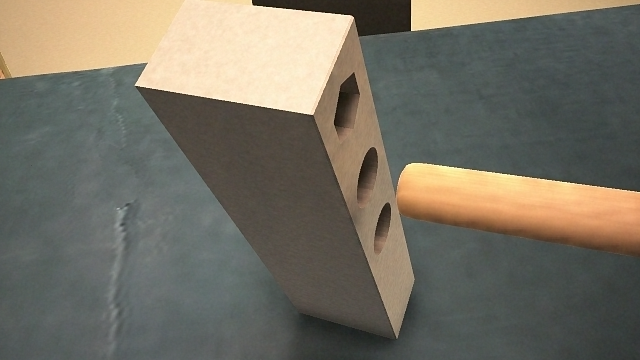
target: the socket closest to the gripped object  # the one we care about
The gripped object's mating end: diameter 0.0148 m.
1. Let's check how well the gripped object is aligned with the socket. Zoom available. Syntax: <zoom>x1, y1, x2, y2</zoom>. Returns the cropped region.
<zoom>280, 0, 600, 320</zoom>
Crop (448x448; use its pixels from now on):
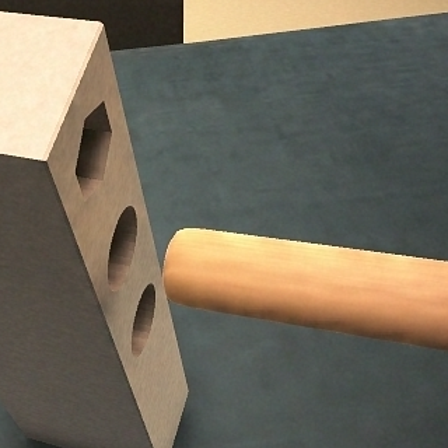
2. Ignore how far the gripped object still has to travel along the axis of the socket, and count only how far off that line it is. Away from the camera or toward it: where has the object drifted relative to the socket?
Toward it
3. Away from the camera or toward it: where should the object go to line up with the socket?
Away from it
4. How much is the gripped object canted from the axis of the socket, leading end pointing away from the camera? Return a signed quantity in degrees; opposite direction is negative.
3
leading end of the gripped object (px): [171, 264]
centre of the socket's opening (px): [122, 248]
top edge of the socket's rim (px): [131, 205]
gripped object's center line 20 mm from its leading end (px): [279, 280]
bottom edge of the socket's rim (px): [114, 291]
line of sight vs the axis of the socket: 74°
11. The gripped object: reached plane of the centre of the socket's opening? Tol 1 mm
no
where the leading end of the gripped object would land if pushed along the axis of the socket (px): [116, 253]
